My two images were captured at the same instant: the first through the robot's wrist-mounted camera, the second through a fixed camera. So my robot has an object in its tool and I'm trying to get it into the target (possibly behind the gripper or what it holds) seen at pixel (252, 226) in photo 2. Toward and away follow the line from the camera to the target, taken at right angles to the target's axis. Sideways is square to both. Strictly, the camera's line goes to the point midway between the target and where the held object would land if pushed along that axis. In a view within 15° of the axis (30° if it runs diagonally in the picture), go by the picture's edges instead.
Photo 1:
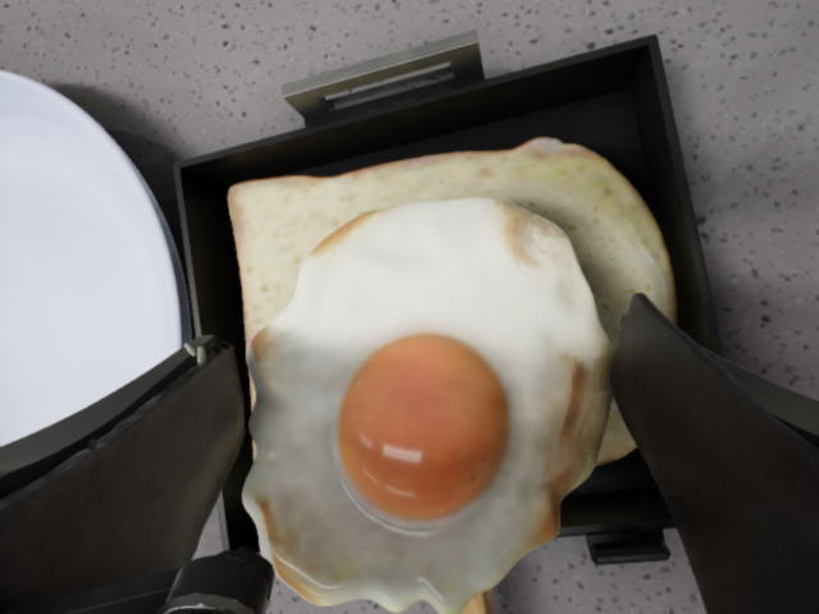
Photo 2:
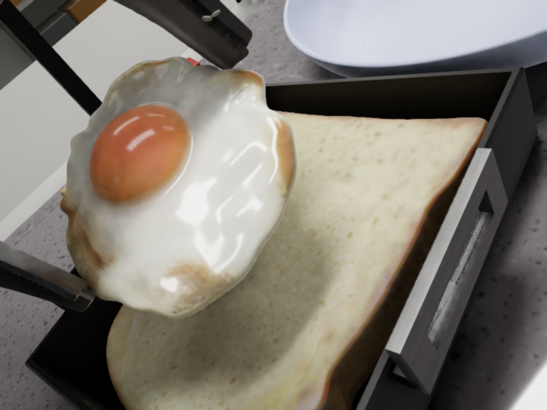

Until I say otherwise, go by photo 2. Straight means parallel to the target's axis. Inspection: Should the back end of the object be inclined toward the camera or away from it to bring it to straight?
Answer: The back end should be inclined 14° away from the camera.

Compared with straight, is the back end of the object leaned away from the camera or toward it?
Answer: Toward the camera

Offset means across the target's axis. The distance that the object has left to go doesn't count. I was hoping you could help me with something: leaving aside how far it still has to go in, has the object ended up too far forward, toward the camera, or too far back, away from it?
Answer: back

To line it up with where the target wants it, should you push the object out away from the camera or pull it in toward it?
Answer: Pull in

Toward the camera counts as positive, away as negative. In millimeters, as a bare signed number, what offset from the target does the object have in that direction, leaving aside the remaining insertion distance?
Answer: -16

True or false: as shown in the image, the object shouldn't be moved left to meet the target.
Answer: True
